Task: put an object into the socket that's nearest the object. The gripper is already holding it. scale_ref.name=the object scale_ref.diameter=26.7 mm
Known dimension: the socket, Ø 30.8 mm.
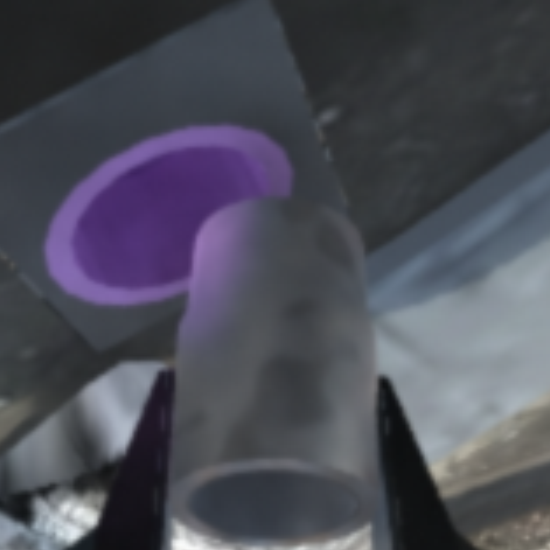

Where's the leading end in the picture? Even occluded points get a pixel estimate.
[279, 249]
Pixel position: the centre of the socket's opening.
[173, 221]
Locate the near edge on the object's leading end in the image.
[260, 196]
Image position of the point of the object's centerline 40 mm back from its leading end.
[273, 506]
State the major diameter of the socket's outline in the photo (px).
212 px
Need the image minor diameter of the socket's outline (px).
123 px
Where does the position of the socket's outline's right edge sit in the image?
[267, 173]
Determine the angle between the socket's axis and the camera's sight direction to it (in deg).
55°
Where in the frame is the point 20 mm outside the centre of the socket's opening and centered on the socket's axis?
[226, 327]
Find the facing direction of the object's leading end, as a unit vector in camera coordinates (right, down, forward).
[-0.01, -0.85, 0.52]
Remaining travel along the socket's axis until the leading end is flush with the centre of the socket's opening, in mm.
13.0 mm
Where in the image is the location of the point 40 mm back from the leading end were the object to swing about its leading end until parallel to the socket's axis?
[407, 483]
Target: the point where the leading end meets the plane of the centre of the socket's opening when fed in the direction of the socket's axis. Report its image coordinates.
[243, 183]
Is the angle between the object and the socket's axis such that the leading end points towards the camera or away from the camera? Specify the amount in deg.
away, 8°
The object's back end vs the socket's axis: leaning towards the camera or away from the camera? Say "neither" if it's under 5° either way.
towards
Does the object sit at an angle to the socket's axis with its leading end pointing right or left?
right
